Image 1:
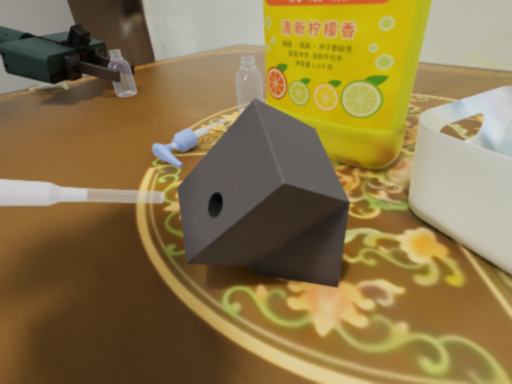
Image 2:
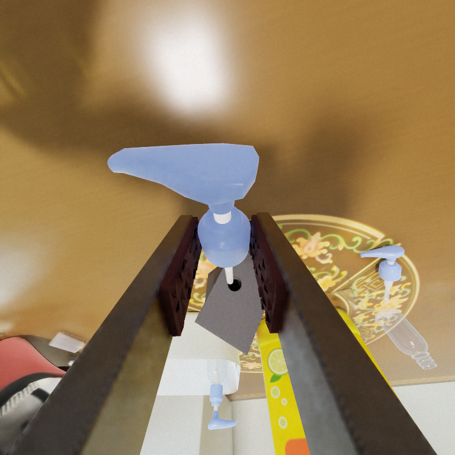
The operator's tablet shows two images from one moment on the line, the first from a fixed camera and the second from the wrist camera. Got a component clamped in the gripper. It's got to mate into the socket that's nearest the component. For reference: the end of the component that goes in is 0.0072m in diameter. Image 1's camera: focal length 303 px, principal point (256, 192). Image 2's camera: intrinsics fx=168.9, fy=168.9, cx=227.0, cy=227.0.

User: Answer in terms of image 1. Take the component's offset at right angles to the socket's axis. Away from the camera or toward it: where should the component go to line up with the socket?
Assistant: Away from it
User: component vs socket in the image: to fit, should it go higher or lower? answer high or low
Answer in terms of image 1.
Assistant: high
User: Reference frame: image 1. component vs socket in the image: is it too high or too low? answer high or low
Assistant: low
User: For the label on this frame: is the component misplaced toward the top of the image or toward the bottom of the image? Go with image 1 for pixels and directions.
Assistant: Bottom
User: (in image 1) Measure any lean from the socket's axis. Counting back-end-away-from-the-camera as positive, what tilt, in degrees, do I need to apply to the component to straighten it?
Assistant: -3 degrees
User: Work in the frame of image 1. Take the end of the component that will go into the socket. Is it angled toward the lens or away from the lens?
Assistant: Toward the lens
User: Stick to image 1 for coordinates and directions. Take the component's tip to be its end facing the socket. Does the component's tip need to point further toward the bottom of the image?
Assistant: Yes
